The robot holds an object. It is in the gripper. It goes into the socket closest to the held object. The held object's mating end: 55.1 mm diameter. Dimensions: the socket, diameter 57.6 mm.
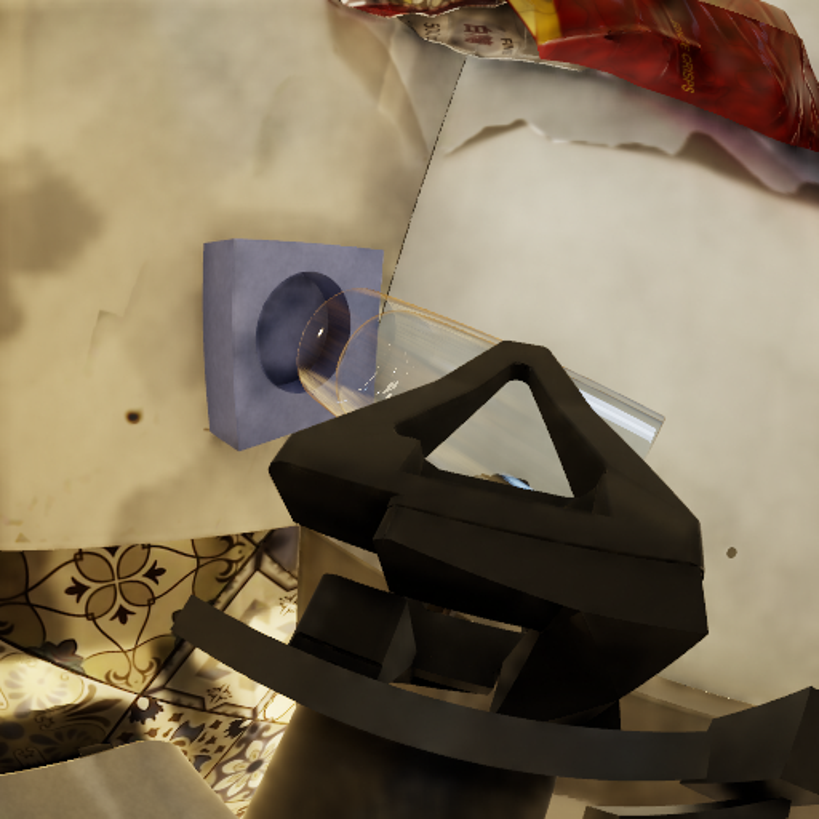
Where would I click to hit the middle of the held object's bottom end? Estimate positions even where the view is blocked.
(347, 346)
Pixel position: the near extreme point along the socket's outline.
(257, 322)
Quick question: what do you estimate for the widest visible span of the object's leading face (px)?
122 px
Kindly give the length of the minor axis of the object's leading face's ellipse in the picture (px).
87 px
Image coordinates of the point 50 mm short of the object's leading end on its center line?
(431, 394)
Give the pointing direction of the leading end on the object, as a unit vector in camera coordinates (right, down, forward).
[-0.71, -0.45, 0.55]
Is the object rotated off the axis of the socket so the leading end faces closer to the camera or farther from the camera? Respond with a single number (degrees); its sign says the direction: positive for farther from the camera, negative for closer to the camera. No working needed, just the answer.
3.2
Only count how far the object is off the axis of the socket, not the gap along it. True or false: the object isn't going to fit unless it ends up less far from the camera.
True
